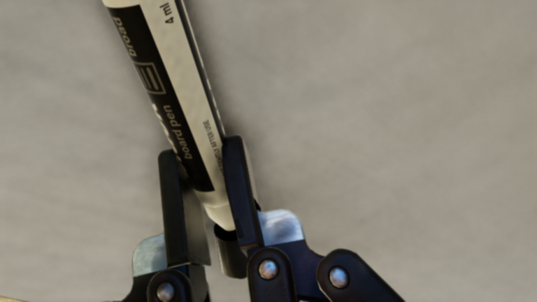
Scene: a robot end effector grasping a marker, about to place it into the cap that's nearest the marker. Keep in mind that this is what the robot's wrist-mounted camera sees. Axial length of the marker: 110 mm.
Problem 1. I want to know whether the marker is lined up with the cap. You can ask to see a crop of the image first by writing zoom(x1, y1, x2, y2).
zoom(150, 130, 290, 270)
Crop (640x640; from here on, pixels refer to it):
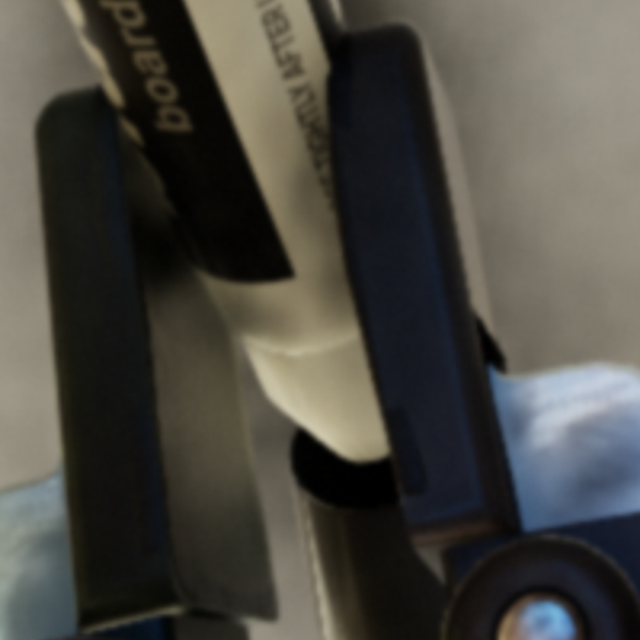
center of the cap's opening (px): [371, 446]
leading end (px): [371, 423]
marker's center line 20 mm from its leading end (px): [312, 273]
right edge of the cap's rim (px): [449, 425]
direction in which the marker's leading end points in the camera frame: [0.17, 0.73, 0.66]
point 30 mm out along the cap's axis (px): [311, 200]
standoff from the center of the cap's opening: 3.4 mm
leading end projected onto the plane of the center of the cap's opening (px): [377, 448]
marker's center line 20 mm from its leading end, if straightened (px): [332, 262]

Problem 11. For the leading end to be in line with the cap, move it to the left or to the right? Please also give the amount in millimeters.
left, 0.5 mm

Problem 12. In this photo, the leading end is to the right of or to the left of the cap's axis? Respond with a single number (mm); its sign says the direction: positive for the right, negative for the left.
0.5

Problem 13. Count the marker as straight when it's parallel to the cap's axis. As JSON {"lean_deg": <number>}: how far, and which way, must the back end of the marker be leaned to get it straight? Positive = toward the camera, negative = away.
{"lean_deg": -2}

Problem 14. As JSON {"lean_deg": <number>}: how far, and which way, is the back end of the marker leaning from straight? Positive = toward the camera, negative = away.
{"lean_deg": 2}

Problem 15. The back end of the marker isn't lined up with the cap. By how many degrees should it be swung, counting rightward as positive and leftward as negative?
+5°

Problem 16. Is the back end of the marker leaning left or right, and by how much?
Left, 5°
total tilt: 5°
